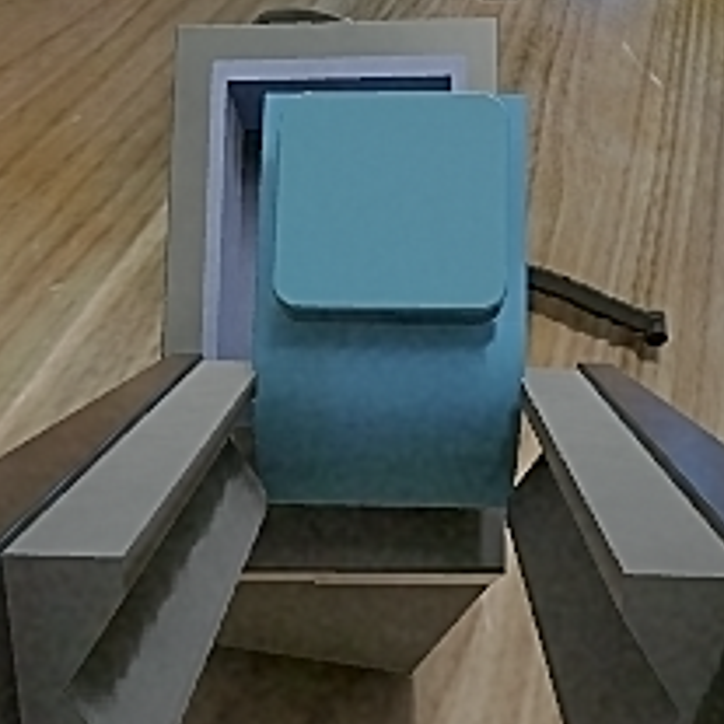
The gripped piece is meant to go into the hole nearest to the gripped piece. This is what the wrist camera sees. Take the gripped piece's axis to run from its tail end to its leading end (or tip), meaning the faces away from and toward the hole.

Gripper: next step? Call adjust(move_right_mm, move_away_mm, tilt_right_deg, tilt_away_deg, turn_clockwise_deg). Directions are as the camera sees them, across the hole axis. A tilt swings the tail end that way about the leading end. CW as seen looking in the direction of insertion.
adjust(-5.6, 17.7, -1, -1, -1)
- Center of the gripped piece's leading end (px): (390, 333)
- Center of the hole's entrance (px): (335, 236)
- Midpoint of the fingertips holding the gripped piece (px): (386, 441)
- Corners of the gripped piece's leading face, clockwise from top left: (282, 171), (507, 172), (506, 509), (267, 503)
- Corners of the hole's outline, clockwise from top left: (226, 80), (451, 74), (453, 402), (215, 403)
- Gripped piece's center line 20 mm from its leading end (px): (389, 277)
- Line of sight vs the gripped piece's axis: 19 deg
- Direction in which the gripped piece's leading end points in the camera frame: [0.04, 0.17, 0.98]
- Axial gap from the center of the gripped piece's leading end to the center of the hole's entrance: 5.7 mm
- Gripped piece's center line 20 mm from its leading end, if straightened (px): (386, 280)
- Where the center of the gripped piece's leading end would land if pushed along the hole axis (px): (391, 346)
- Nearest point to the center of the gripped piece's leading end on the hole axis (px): (332, 219)
